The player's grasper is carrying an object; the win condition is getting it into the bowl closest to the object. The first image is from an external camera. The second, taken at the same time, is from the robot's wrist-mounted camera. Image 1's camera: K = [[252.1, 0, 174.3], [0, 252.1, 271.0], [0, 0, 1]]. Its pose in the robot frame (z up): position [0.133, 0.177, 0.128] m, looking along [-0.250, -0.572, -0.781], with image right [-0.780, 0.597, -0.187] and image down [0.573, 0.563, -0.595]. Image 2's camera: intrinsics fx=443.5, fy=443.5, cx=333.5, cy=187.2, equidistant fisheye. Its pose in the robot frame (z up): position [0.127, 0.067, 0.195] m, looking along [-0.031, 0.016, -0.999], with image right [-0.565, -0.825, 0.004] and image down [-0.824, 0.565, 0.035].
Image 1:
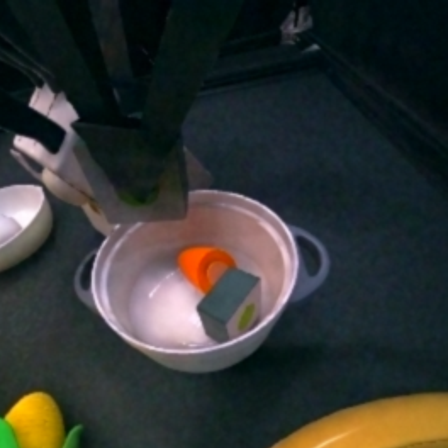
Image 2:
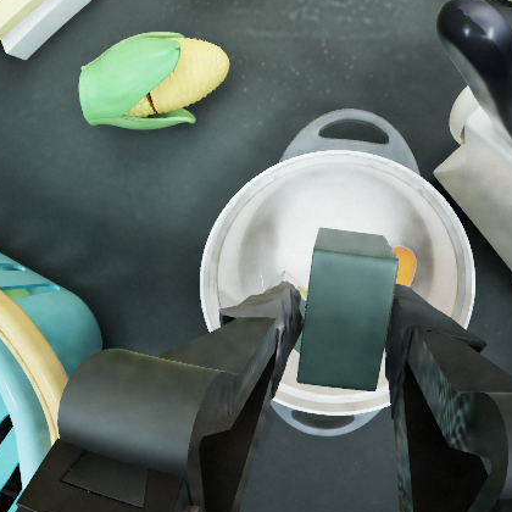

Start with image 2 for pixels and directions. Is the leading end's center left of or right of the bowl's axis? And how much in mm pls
1.3 mm right
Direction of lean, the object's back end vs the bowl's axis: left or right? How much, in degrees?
1° left
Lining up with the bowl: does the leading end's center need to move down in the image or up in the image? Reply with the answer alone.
Down
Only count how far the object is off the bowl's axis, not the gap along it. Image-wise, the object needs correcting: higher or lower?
Lower
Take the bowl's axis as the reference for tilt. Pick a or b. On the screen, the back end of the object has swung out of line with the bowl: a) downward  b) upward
a
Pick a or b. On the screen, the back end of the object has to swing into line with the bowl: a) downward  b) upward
b
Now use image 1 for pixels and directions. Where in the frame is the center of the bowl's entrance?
(187, 253)
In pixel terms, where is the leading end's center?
(150, 207)
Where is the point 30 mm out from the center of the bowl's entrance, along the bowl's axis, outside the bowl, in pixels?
(178, 213)
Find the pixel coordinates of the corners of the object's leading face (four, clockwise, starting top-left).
(118, 196), (189, 190), (187, 219), (109, 225)
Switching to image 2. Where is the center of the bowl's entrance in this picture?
(338, 293)
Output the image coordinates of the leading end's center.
(343, 285)
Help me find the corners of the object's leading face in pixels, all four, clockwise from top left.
(319, 226), (383, 234), (366, 339), (305, 332)
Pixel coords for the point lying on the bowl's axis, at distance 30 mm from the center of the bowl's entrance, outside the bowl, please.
(339, 316)
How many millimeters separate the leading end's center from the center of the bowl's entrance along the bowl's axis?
35.4 mm
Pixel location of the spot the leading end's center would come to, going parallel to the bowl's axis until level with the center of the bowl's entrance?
(341, 263)
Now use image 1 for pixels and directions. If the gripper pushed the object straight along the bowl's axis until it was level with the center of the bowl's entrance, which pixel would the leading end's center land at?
(166, 255)
